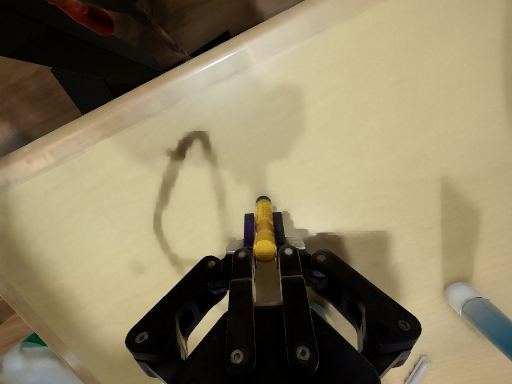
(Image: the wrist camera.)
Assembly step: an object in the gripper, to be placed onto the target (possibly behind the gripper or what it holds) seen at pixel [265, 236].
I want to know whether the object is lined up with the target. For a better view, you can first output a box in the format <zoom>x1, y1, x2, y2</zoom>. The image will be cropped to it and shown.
<zoom>210, 170, 310, 270</zoom>
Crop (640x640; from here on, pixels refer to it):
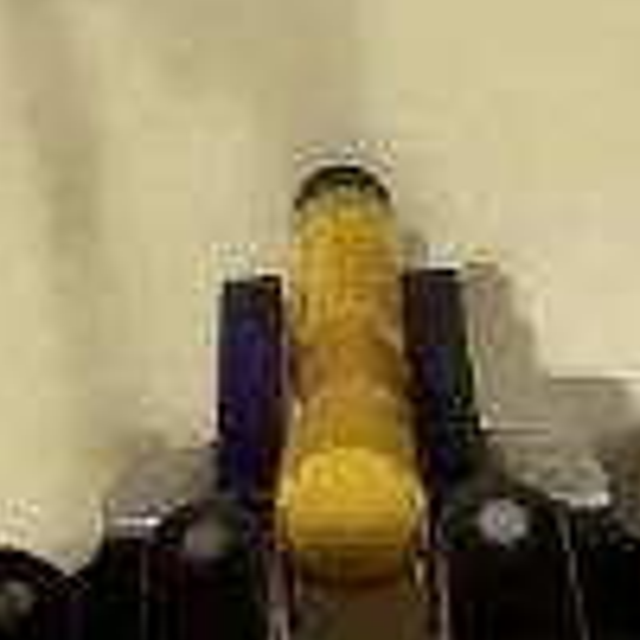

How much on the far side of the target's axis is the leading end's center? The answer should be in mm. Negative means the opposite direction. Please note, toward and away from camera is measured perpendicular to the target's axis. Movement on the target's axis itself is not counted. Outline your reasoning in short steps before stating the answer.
Leading end at (349, 465), target at (355, 427)
Gap along the axis ≈ 2.4 mm
Pushed straight on, it lands at (348, 453)
Its miss has a component of 25.5 px away from the camera
Scale that way ≈ 8.27 px/mm
Offset = 25.5 / 8.27 = 3.1 mm
Answer: 3.1

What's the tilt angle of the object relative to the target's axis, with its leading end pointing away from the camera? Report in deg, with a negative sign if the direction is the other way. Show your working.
If it were straight, the object would be seen about 30° from end-on
It's seen about 22° from end-on
Its back end leans 30 - 22 = 8° toward the camera, so its leading end points away from the camera
Answer: 8
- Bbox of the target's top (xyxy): [301, 379, 409, 475]
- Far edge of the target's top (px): (357, 475)
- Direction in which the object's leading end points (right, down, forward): [0.03, -0.17, 0.99]
